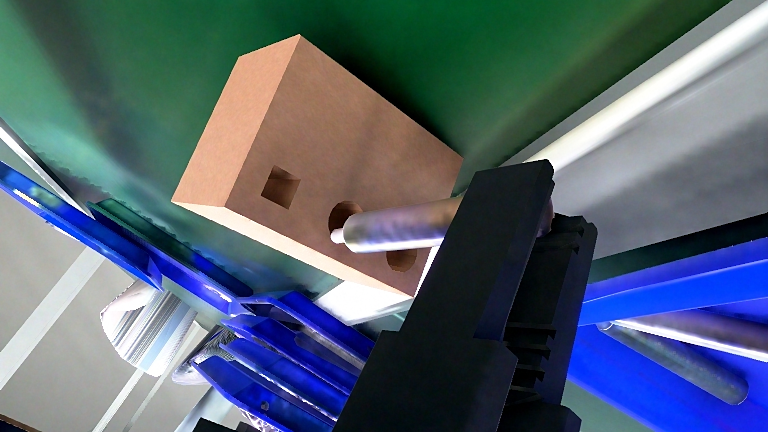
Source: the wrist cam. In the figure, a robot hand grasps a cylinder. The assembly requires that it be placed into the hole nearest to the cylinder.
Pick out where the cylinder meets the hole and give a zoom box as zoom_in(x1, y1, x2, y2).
zoom_in(260, 110, 470, 320)
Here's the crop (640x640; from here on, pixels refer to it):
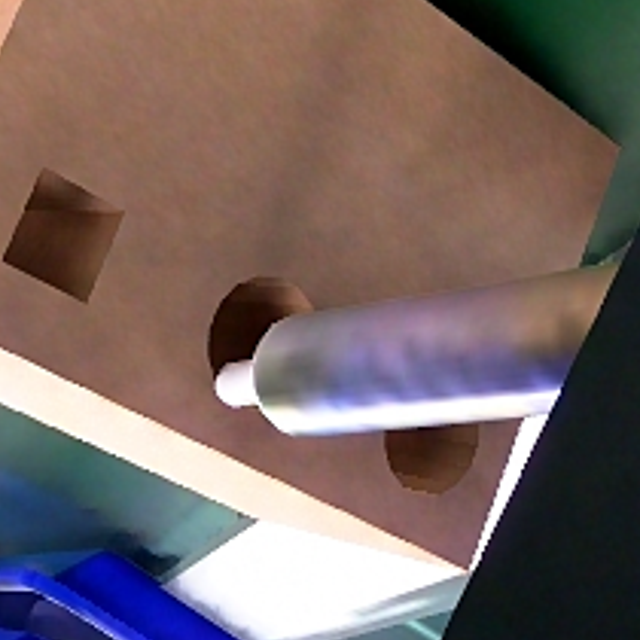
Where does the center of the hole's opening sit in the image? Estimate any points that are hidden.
[264, 343]
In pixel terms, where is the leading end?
[226, 385]
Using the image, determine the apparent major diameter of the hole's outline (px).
135 px
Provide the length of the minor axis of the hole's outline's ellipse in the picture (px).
110 px
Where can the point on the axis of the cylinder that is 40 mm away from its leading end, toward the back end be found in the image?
[561, 342]
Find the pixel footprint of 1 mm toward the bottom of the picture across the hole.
10.5
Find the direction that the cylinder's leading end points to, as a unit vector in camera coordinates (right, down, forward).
[-0.69, 0.11, 0.71]
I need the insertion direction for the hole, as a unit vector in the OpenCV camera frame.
[-0.63, -0.06, 0.78]
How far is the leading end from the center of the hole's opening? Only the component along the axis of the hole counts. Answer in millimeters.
2 mm
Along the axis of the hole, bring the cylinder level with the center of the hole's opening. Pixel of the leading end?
[213, 383]
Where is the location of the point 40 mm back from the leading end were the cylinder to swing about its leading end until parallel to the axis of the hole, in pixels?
[527, 433]
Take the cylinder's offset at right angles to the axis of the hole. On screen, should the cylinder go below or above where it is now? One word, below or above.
above
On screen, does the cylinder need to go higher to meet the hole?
Yes
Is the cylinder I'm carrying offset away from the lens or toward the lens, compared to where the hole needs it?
It's offset toward the lens.
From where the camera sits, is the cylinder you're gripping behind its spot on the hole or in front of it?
In front
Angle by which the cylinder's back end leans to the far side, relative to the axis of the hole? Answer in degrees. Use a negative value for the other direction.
4
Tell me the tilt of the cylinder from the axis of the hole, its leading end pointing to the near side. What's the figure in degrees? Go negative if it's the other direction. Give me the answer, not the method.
4
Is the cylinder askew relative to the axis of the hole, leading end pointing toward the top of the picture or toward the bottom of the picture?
down
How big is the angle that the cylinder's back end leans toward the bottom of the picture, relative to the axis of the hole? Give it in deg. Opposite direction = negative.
-10
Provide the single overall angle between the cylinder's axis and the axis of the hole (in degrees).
11 degrees
